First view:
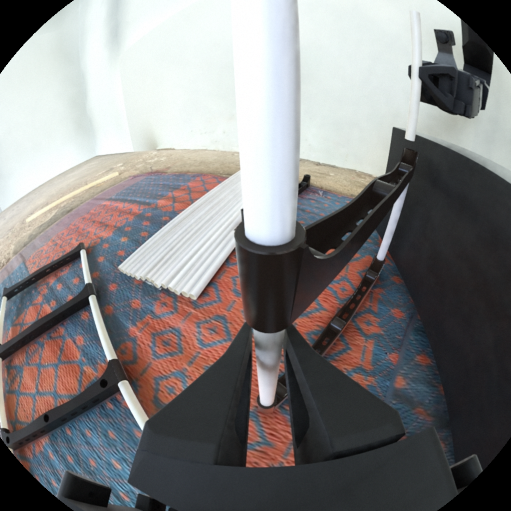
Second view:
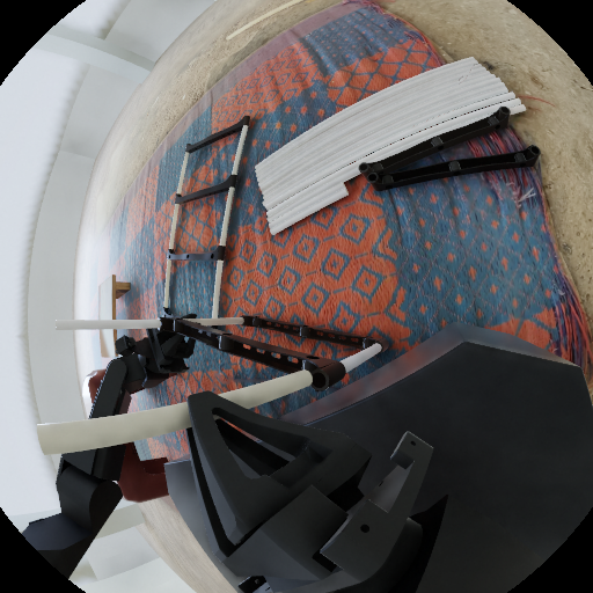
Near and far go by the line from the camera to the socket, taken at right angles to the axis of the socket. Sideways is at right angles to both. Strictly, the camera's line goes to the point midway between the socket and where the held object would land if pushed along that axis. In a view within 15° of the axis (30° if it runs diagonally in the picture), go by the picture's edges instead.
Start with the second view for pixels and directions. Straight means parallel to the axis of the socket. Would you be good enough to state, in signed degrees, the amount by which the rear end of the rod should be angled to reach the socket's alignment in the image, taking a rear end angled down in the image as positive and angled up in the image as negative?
+2°
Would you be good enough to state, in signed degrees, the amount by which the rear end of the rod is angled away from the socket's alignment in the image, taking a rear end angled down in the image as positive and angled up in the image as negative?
-2°
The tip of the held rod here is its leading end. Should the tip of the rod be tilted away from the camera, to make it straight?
Yes
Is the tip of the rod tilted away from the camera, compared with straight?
No
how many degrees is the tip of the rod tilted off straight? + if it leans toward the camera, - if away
+4°
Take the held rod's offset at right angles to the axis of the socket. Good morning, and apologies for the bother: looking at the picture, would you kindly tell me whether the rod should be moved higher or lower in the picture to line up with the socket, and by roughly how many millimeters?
Lower, by 6.1 mm
